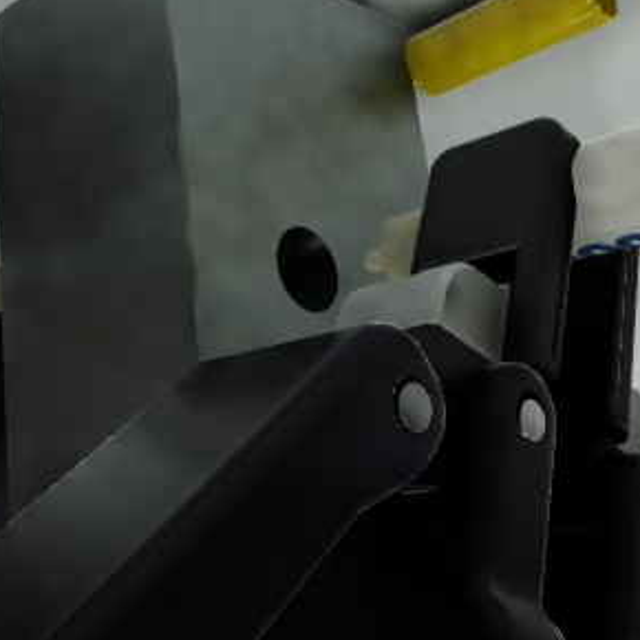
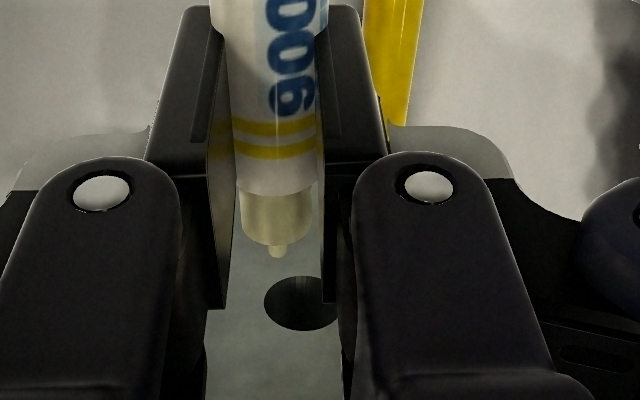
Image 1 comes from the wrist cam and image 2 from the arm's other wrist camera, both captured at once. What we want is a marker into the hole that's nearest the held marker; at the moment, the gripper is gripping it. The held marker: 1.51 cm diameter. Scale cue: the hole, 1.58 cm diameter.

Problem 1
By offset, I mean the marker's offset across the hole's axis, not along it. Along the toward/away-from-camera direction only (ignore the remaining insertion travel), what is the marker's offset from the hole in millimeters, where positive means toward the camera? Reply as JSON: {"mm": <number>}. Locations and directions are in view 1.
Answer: {"mm": 9.2}
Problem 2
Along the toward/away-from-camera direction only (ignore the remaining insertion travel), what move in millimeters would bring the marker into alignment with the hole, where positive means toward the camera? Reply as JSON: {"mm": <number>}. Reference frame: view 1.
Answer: {"mm": -9.2}
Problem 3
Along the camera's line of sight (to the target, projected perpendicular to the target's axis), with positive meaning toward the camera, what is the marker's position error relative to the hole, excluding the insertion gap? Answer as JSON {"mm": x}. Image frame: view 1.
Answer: {"mm": 9.2}
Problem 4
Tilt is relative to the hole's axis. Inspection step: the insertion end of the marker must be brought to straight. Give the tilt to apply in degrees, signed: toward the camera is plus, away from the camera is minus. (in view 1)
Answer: 5°
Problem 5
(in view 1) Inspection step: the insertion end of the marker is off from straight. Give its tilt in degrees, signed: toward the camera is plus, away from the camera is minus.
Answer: -5°
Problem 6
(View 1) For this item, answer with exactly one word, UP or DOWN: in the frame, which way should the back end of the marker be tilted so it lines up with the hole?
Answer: UP
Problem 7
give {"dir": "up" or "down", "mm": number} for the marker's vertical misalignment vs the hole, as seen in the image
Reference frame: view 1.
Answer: {"dir": "down", "mm": 2.5}
